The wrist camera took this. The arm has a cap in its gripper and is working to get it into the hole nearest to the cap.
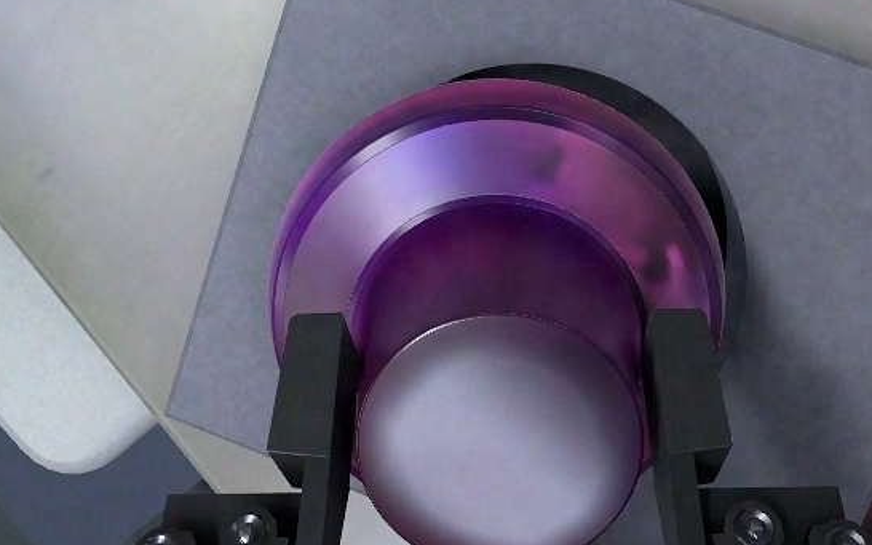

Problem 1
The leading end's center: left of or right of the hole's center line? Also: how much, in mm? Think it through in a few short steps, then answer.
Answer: Leading end at (495, 305), hole at (531, 273)
Gap along the axis ≈ 18.1 mm
Pushed straight in, it lands at (506, 276)
Its miss has a component of 23.1 px left
Scale that way ≈ 5.22 px/mm
Offset = 23.1 / 5.22 = 4.4 mm
So: Left, 4.4 mm
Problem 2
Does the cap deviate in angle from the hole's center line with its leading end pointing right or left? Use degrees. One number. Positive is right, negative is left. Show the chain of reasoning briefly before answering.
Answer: Leading end at (495, 305)
30 mm back along its center line: (497, 386)
If it were straight, that would be at (471, 371)
The difference has a component of 29.8 px right
At about 7.08 px/mm, that's 29.8 / 7.08 = 4.2 mm
Its back end leans asin(4.2 / 30) = 8° that way, so its leading end points left
So: -8
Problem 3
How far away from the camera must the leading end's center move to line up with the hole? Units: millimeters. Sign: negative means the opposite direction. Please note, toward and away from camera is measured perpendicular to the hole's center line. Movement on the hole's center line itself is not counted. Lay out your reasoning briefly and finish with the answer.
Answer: Leading end at (495, 305), hole at (531, 273)
Gap along the axis ≈ 18.1 mm
Pushed straight in, it lands at (506, 276)
Its miss has a component of 10.4 px farther from the camera
Scale that way ≈ 5.0 px/mm
Offset = 10.4 / 5.0 = 2.1 mm
So: -2.1
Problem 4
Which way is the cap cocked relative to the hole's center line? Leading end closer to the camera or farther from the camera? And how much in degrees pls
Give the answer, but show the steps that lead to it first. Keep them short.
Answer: Leading end at (495, 305)
30 mm back along its center line: (497, 386)
If it were straight, that would be at (471, 371)
The difference has a component of 7.0 px farther from the camera
At about 6.62 px/mm, that's 7.0 / 6.62 = 1.1 mm
Its back end leans asin(1.1 / 30) = 2° that way, so its leading end points closer to the camera
So: Closer, 2°
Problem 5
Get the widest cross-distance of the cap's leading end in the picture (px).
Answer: 457 px
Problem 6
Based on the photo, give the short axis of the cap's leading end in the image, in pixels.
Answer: 427 px
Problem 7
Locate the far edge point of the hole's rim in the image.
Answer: (471, 457)
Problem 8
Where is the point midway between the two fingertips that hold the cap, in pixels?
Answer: (498, 352)
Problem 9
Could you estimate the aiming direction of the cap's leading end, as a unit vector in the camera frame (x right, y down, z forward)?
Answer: [0.01, -0.24, 0.97]
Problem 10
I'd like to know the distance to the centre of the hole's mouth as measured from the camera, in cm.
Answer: 17.8 cm
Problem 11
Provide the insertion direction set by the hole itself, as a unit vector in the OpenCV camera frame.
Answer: [0.13, -0.16, 0.98]
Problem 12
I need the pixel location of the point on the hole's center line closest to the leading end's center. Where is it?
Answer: (523, 302)
